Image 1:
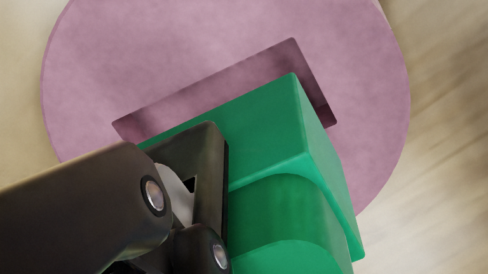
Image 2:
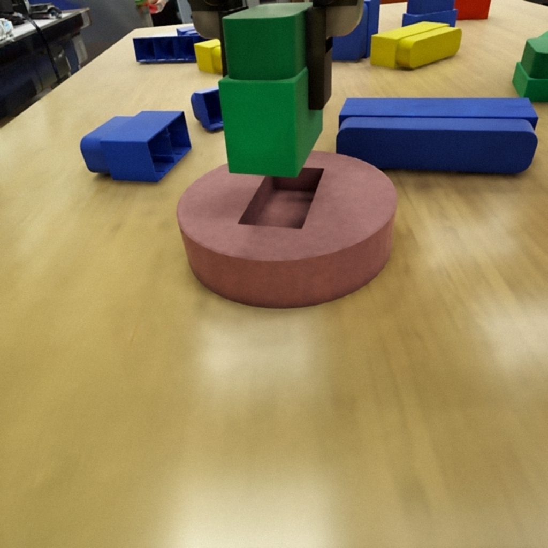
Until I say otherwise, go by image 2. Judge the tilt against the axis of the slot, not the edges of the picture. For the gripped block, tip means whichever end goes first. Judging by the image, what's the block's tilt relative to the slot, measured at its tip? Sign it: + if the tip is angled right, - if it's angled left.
-2°
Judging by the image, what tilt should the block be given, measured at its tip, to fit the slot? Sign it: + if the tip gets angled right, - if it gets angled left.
2°
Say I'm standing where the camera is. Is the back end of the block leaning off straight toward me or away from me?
Away
